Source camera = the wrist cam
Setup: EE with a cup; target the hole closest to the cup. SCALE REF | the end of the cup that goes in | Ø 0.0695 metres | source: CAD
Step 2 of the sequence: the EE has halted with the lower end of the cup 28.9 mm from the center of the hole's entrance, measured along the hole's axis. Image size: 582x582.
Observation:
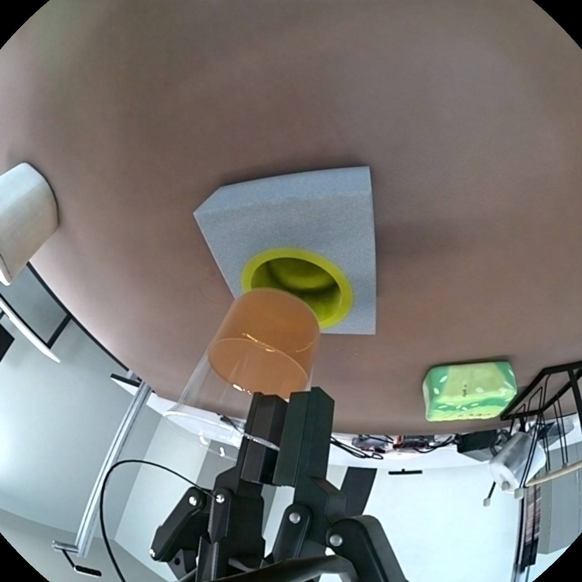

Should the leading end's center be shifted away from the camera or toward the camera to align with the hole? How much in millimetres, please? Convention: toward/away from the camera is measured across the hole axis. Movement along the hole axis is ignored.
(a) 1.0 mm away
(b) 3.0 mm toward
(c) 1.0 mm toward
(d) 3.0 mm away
b

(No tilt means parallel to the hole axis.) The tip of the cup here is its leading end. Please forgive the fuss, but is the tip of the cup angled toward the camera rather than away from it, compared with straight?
No

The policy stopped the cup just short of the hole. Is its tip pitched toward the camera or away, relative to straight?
Its tip is pitched away from the camera.

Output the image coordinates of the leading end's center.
[275, 321]

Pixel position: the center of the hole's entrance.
[295, 294]

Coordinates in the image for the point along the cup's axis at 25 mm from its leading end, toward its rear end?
[265, 347]

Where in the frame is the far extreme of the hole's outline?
[286, 320]

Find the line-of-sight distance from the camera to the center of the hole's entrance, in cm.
21.0 cm
